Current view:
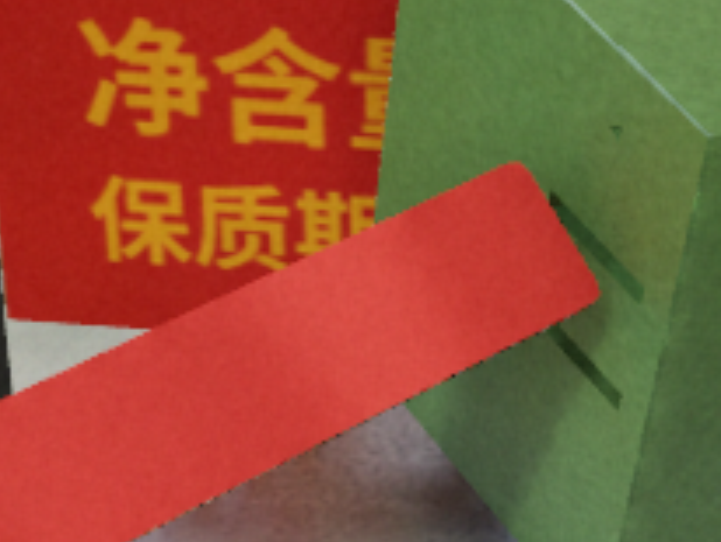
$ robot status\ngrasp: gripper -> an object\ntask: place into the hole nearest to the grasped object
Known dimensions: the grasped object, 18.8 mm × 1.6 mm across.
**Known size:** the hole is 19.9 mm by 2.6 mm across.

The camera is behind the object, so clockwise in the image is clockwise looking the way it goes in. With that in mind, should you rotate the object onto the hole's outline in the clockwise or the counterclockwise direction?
Rotate it in the counterclockwise direction.
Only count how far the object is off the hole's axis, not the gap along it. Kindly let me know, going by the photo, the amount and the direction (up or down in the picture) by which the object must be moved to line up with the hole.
Down, 3.0 mm
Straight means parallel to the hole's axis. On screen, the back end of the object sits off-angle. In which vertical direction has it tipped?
Down
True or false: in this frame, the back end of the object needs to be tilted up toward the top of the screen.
True
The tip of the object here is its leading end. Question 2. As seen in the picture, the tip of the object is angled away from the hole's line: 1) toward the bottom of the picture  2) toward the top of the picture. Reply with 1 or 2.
2
